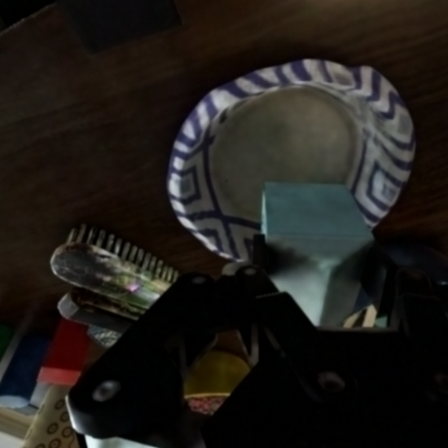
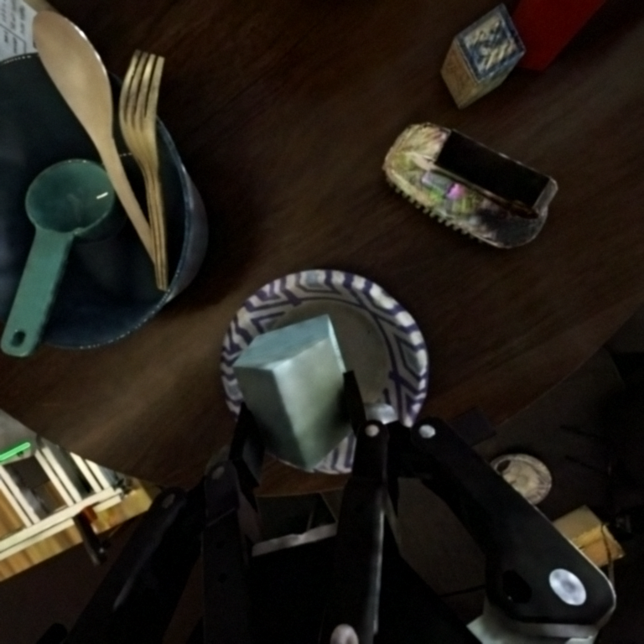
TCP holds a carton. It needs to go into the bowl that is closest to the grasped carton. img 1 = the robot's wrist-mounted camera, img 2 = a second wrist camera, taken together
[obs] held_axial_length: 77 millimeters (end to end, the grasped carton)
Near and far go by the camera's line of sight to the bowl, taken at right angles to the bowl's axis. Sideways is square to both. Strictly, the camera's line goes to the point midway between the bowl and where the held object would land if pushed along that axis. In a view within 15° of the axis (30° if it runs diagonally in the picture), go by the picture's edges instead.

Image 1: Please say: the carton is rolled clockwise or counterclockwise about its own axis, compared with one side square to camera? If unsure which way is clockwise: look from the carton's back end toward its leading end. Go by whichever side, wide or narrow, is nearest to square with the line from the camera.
clockwise

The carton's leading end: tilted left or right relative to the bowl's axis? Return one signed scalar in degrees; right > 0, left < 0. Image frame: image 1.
3

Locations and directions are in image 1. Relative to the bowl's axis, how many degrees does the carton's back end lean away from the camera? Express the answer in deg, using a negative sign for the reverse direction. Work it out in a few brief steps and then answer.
If it were straight, the carton would be seen about 43° from end-on
It's seen about 35° from end-on
Its back end leans 43 - 35 = 8° toward the camera, so its leading end points away from the camera
=> -8

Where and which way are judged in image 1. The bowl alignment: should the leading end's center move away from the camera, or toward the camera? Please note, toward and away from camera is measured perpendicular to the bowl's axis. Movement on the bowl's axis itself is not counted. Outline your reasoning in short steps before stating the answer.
Image 1: leading end at x=300, y=217, bowl at x=294, y=189
Image 2: leading end at x=303, y=359, bowl at x=319, y=378
Let g be the gap along the axis, d the offset away from image 1's camera, and s the offset to the right in image 1
s ≈ -1.3 mm
In image 1 it looks 18.4 mm out along the axis: 0.61 g + 0.79 d = 18.4
In image 2 it looks -8.4 mm out along the axis: 0.36 g - 0.52 d + 0.78 s = -8.4
Solving: g = 6.2 mm, d = 18.5 mm
=> toward

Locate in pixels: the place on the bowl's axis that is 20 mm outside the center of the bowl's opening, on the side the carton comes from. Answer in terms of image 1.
x=300, y=210

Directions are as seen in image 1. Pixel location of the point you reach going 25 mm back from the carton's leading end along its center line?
x=305, y=241

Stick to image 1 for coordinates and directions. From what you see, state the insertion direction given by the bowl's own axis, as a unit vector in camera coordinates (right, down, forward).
[-0.12, -0.68, 0.72]

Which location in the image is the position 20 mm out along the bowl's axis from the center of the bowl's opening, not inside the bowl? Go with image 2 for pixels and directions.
x=315, y=389

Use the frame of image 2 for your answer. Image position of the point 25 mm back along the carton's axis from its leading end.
x=301, y=374

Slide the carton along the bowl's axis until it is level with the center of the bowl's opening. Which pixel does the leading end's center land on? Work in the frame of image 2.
x=305, y=356

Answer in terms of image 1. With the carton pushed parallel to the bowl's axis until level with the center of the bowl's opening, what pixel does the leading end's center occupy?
x=299, y=211

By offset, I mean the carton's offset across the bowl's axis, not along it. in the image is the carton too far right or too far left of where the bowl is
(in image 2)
too far left
